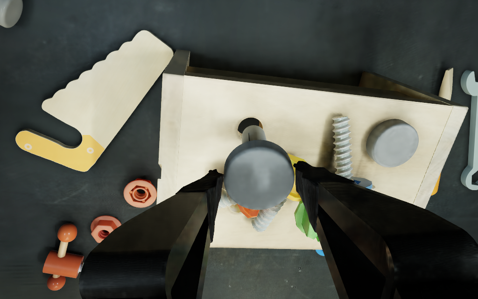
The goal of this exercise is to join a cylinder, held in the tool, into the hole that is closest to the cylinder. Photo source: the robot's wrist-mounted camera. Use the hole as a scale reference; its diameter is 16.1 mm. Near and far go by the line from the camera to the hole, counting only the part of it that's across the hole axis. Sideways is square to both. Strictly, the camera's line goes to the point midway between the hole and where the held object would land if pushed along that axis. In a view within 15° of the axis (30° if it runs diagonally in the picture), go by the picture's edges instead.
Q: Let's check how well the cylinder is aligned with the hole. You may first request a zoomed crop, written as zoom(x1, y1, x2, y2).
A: zoom(180, 100, 280, 200)
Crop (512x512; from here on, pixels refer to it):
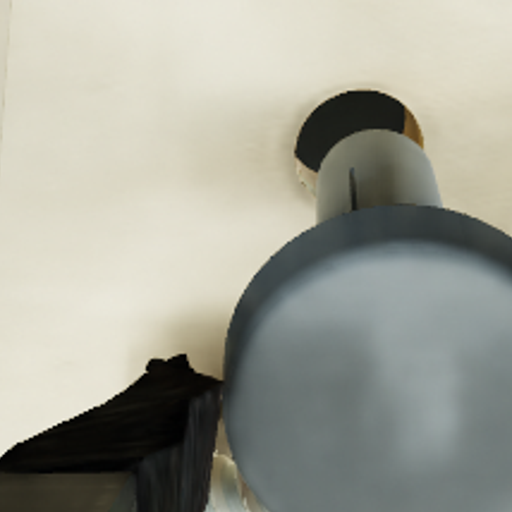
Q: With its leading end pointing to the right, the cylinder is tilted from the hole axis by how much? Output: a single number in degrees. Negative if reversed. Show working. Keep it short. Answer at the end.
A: Leading end at [375, 183]
50 mm back along its center line: [402, 389]
If it were straight, that would be at [471, 385]
The difference has a component of 64.0 px to the left
At about 11.02 px/mm, that's 64.0 / 11.02 = 5.8 mm
Its back end leans asin(5.8 / 50) = 7° that way, so its leading end points to the right
Final answer: 7
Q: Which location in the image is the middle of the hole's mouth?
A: [359, 151]
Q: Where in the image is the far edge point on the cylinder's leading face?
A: [398, 233]
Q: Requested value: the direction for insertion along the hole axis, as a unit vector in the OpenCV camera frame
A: [-0.13, -0.41, 0.90]
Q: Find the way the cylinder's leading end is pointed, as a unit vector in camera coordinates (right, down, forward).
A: [-0.01, -0.41, 0.91]
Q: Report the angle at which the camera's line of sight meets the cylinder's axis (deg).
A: 22°
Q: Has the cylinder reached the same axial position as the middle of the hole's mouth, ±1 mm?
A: no
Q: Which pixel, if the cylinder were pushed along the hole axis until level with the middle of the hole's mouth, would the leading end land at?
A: [360, 150]
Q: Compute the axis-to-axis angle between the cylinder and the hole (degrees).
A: 7°
